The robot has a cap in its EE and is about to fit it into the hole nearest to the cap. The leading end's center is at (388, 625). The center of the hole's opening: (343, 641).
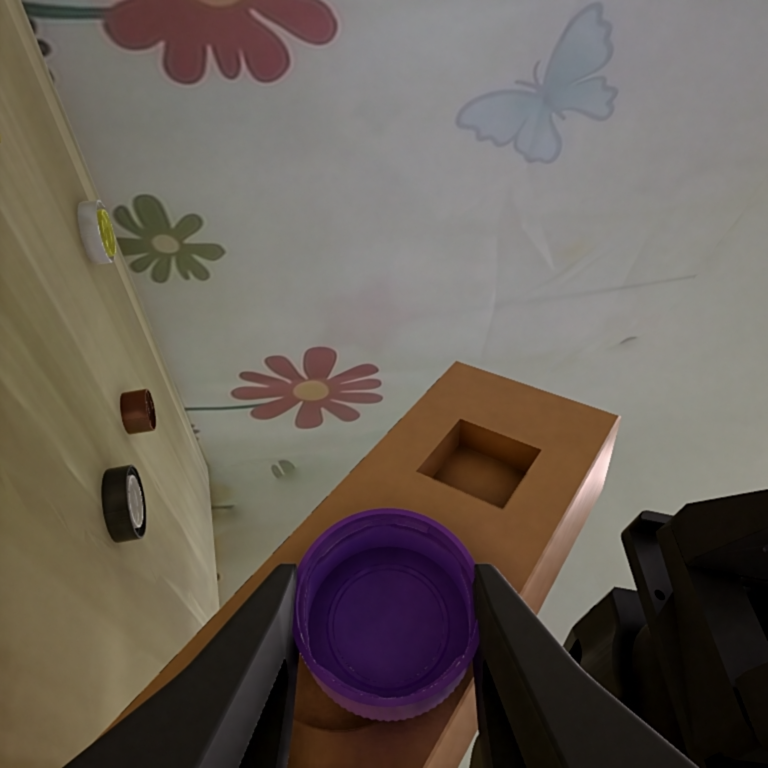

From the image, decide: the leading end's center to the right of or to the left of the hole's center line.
Right

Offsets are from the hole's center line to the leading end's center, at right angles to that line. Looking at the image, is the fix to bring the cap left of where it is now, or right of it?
The fix is to bring it left.

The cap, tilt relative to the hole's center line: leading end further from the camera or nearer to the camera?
Further

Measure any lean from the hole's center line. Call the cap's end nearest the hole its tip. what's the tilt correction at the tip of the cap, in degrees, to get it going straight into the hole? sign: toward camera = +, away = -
+18°

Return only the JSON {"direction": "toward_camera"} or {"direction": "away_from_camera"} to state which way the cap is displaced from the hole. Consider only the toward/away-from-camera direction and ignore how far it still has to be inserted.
{"direction": "toward_camera"}

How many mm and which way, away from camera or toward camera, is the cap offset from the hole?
4.8 mm toward the camera.

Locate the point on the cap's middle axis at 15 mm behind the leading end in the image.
(387, 601)

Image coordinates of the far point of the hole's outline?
(339, 570)

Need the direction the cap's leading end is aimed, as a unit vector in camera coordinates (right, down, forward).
[0.02, 0.57, 0.82]

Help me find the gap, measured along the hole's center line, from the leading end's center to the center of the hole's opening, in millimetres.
11.7 mm

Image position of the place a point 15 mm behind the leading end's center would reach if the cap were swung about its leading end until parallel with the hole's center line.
(386, 575)

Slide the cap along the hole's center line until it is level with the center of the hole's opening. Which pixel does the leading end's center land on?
(389, 659)
